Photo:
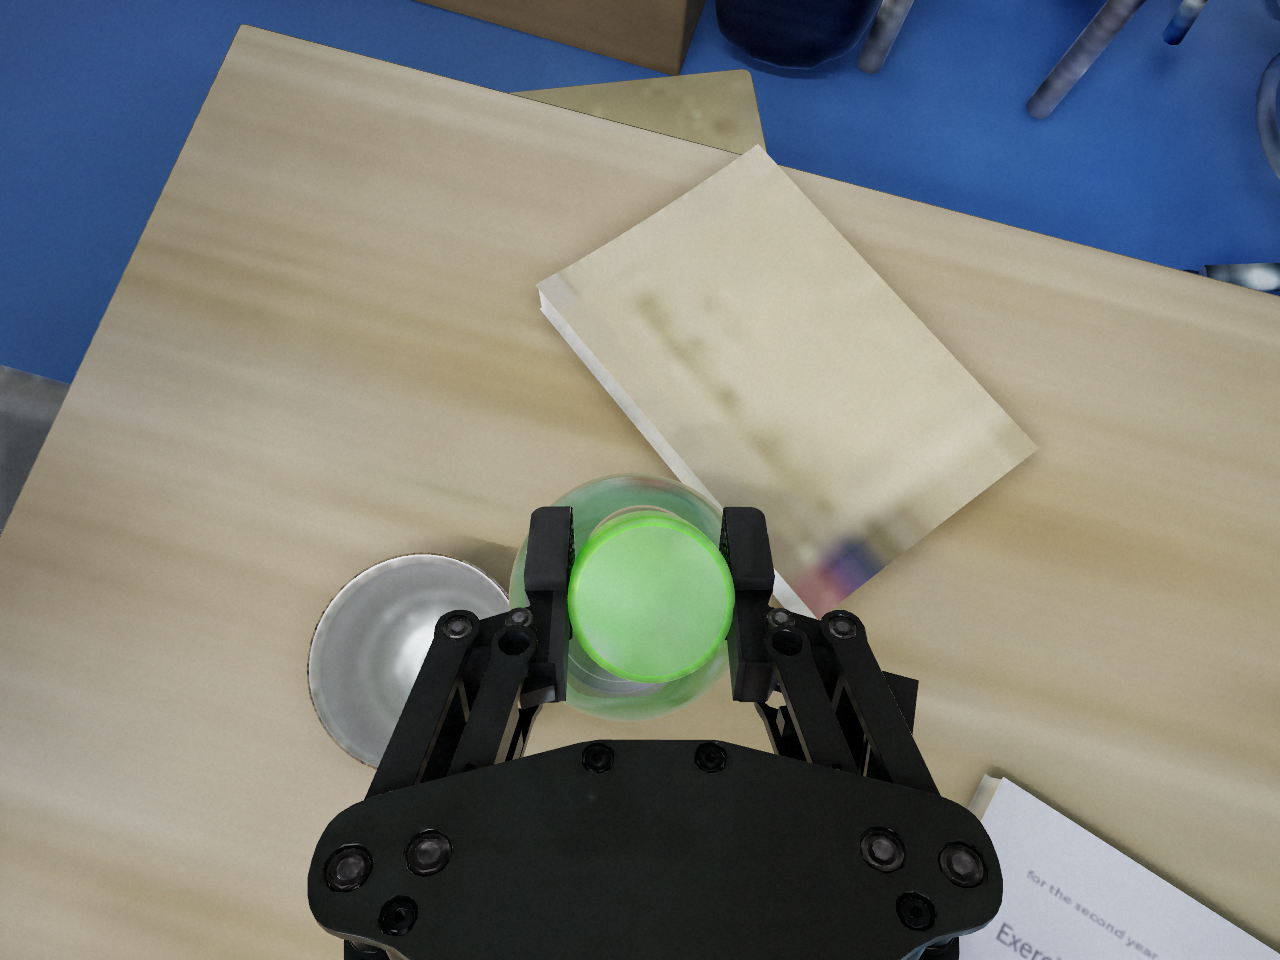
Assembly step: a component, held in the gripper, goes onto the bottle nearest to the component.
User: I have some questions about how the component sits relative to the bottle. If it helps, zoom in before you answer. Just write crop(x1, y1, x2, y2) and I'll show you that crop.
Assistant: crop(510, 420, 830, 740)
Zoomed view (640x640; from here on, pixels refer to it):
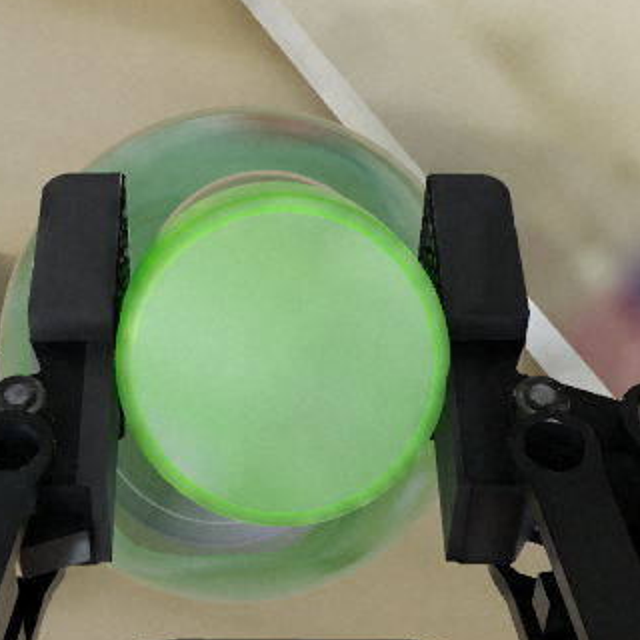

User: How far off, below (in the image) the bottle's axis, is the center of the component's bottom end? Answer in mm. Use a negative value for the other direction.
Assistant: 5.4

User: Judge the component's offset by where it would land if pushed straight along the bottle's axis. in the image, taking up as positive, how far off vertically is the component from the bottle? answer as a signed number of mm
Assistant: -5.4 mm

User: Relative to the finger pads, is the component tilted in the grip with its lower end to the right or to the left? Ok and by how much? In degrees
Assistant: 0°

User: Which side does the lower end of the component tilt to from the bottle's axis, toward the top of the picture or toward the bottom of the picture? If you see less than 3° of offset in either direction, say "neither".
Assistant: Up

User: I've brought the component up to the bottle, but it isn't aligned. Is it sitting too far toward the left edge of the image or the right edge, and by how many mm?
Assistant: The right edge, 0.6 mm

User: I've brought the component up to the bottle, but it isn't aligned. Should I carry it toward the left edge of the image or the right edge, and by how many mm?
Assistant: The left edge, 0.6 mm

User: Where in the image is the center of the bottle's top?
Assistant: (266, 289)

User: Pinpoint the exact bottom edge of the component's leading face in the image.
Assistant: (274, 491)

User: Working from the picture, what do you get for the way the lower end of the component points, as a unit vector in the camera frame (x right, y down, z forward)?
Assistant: [-0.01, 0.01, 1.00]

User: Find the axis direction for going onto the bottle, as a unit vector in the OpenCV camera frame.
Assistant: [-0.03, 0.24, 0.97]

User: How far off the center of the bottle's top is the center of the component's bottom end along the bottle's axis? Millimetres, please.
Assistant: Unclear from nearly end-on: roughly 0 to 14 mm. A side view would help.

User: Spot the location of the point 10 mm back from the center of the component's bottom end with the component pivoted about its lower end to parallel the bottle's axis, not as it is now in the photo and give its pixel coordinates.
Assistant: (279, 322)

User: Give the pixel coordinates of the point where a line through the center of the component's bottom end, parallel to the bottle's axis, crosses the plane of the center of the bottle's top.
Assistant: (272, 343)
